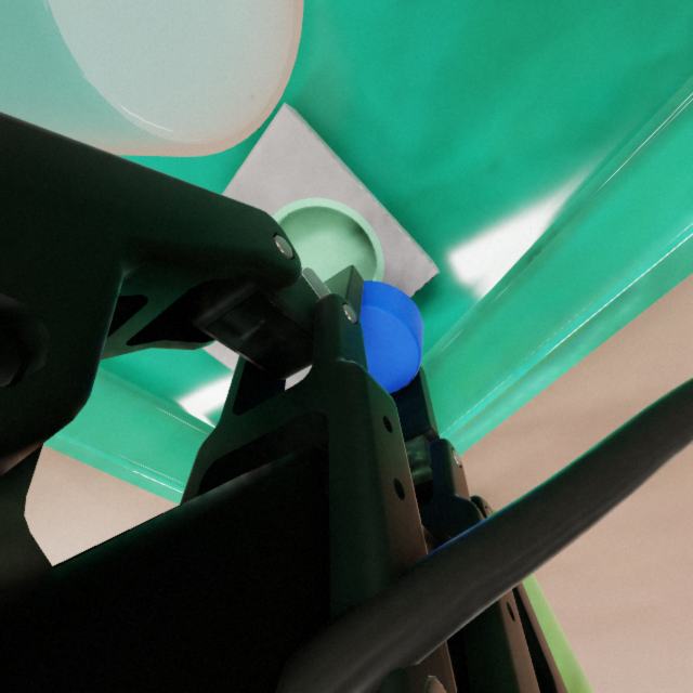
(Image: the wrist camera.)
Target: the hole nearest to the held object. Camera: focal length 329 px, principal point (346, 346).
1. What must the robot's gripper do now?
Swing the held object's rear end 7° to the right and 8° nearer to the camera, pivoting on its leading end. Shift the held object 23.1 mm to the left and 16.4 mm nearer to the camera. Then push it straight in.
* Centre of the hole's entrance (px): (319, 268)
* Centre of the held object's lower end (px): (371, 328)
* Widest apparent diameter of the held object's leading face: 103 px
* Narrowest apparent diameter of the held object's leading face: 86 px
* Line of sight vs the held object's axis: 33°
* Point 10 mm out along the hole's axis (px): (314, 276)
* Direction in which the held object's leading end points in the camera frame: [0.22, -0.56, 0.80]
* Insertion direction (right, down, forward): [0.08, -0.49, 0.87]
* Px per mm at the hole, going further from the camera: 2.7
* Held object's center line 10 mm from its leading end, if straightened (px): (370, 341)
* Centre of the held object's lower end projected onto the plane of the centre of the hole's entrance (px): (371, 322)
